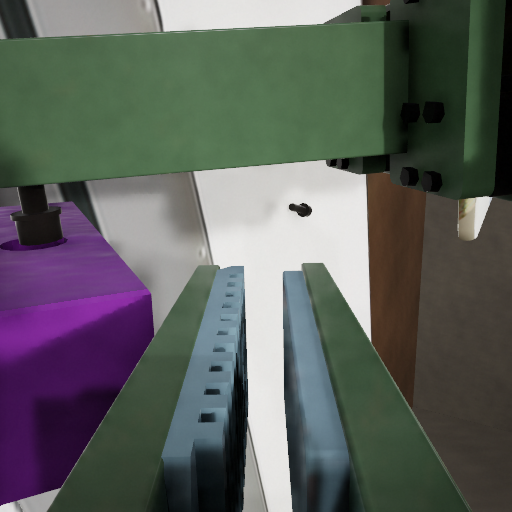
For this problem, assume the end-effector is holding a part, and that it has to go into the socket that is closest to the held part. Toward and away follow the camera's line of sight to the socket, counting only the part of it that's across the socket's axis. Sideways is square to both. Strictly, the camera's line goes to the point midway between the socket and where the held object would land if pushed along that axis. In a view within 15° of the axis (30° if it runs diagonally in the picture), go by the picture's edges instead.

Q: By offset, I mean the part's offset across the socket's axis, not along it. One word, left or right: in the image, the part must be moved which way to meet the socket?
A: left
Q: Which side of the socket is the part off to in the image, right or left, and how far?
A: Right, 1.5 mm
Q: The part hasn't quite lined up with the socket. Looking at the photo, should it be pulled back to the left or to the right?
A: It should be pulled back to the left.
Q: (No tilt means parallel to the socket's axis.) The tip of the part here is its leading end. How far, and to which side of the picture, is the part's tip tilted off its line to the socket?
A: 4.1° to the right
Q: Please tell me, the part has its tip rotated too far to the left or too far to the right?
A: Too far to the right.
